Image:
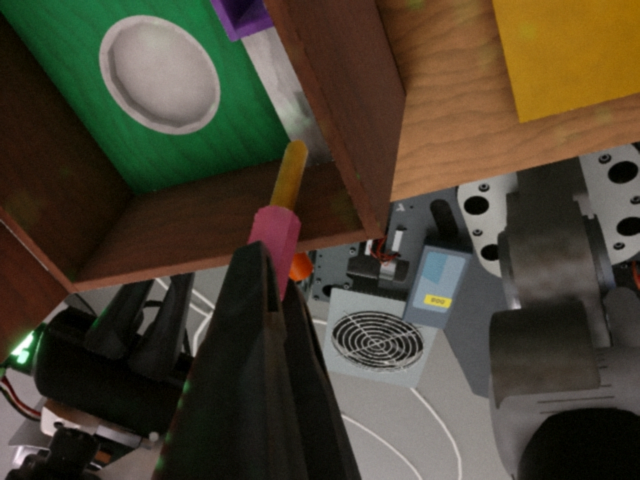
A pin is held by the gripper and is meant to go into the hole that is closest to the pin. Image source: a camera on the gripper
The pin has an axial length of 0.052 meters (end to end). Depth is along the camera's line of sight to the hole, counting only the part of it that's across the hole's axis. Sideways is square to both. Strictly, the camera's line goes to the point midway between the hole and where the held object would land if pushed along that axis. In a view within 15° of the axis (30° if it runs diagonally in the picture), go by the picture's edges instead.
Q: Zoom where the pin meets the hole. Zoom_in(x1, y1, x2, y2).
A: zoom_in(190, 40, 380, 230)
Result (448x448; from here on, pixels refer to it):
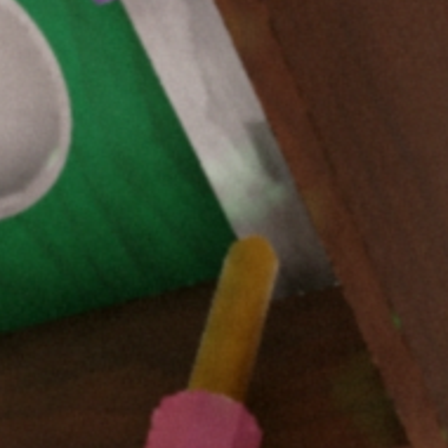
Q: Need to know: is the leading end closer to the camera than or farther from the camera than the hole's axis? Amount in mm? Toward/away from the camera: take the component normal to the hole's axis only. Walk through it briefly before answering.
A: Leading end at (256, 243), hole at (291, 144)
Gap along the axis ≈ 7.8 mm
Pushed straight in, it lands at (270, 210)
Its miss has a component of 68.6 px farther from the camera
Scale that way ≈ 7.16 px/mm
Offset = 68.6 / 7.16 = 9.6 mm
=> 9.6 mm farther
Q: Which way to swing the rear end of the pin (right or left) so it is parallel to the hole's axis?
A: left
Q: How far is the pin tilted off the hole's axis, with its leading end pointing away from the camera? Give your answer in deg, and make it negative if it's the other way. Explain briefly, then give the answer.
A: Leading end at (256, 243)
30 mm back along its center line: (206, 431)
If it were straight, that would be at (193, 398)
The difference has a component of 27.4 px farther from the camera
At about 7.11 px/mm, that's 27.4 / 7.11 = 3.9 mm
Its rear end leans asin(3.9 / 30) = 7° that way, so its leading end points closer to the camera
=> -7
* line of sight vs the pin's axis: 42 degrees
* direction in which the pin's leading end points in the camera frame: [0.15, -0.77, 0.62]
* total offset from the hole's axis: 9.6 mm
